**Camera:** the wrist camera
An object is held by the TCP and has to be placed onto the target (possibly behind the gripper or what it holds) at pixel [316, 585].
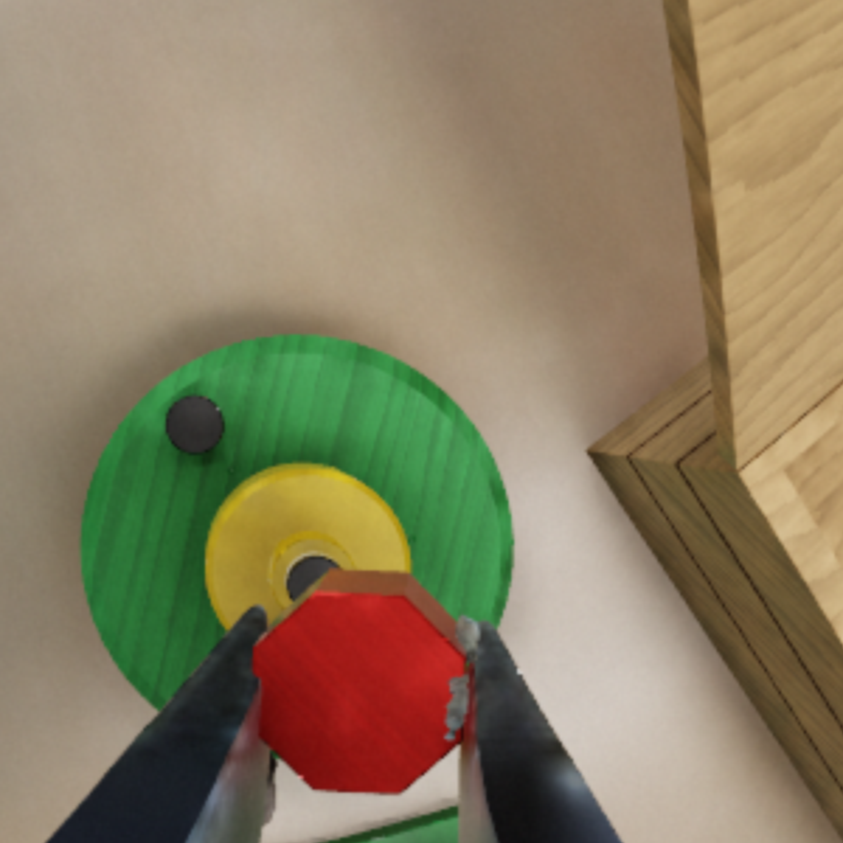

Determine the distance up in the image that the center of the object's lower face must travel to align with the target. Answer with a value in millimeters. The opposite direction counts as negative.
2.7
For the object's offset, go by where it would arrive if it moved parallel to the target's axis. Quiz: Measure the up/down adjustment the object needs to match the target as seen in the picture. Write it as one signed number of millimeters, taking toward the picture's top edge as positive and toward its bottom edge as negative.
+2.7 mm
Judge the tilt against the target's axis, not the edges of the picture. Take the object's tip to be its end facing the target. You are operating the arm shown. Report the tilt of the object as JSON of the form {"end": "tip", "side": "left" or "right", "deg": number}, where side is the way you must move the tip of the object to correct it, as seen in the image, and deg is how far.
{"end": "tip", "side": "left", "deg": 12}
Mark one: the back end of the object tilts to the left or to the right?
left
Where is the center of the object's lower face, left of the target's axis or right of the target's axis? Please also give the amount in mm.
2.5 mm right
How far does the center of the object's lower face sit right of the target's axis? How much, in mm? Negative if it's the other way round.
2.5
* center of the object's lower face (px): (367, 660)
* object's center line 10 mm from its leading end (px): (361, 684)
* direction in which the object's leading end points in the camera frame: [-0.02, 0.14, 0.99]
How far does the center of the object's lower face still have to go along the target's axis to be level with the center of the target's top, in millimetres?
Unclear when looking along the axis: roughly 20 to 35 mm. A side view would help.
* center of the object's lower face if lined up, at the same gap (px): (344, 636)
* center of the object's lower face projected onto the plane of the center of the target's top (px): (335, 604)
